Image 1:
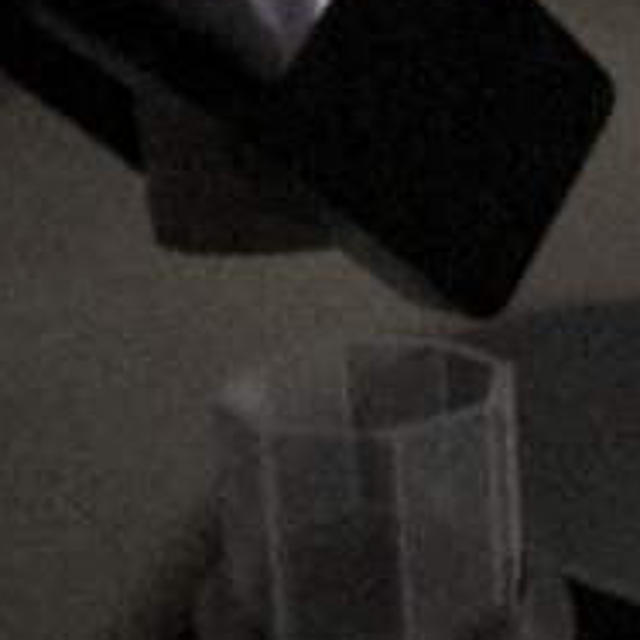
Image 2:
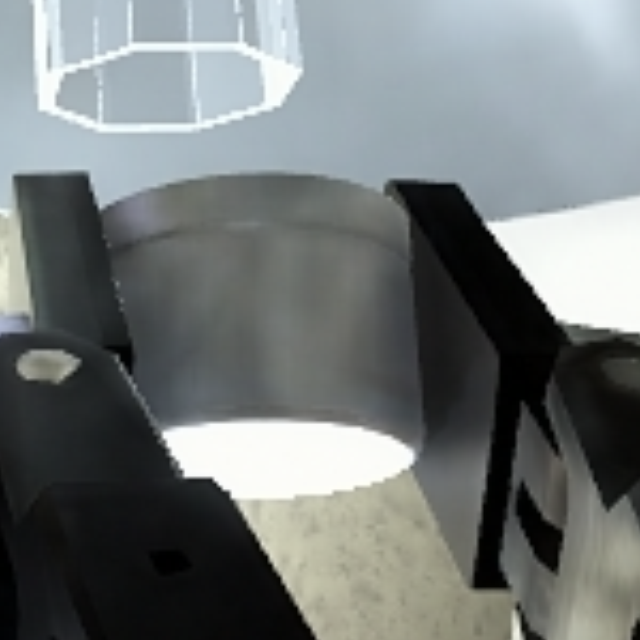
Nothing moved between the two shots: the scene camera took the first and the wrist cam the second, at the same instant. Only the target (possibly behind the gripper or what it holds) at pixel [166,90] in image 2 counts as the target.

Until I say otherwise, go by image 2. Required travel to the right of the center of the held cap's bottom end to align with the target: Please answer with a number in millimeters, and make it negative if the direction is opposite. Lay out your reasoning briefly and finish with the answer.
Leading end at (240, 236), target at (166, 90)
Gap along the axis ≈ 14.5 mm
Pushed straight on, it lands at (228, 92)
Its miss has a component of 61.1 px to the right
Scale that way ≈ 10.21 px/mm
Offset = 61.1 / 10.21 = 6.0 mm
Answer: -6.0

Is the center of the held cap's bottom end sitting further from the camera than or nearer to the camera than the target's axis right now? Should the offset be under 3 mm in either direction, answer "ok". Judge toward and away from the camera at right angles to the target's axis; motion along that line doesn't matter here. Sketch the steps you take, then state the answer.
Image 2: leading end at (240, 236), target at (166, 90)
Image 1: leading end at (326, 208), target at (364, 379)
Let g be the gap along the axis, d the offset away from image 2's camera, and s the offset to the right in image 2
s ≈ 6.0 mm
In image 2 it looks 14.3 mm out along the axis: 0.94 g + 0.33 d - 0.01 s = 14.3
In image 1 it looks -2.5 mm across the axis (right is positive): 0.74 d - 0.67 s = -2.5
Solving: g = 14.6 mm, d = 2.1 mm
Answer: ok

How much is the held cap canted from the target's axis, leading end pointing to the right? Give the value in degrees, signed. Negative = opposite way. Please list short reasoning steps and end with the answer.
Leading end at (240, 236)
20 mm back along its center line: (255, 444)
If it were straight, that would be at (259, 449)
The difference has a component of 3.9 px to the left
At about 11.13 px/mm, that's 3.9 / 11.13 = 0.4 mm
Its back end leans asin(0.4 / 20) = 1° that way, so its leading end points to the right
Answer: 1

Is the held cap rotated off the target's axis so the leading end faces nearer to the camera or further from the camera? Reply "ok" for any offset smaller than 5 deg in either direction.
further

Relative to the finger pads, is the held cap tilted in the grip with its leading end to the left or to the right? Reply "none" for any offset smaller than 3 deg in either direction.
none
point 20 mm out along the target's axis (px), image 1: (349, 150)
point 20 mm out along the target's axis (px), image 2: (181, 291)
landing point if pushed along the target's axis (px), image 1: (336, 360)
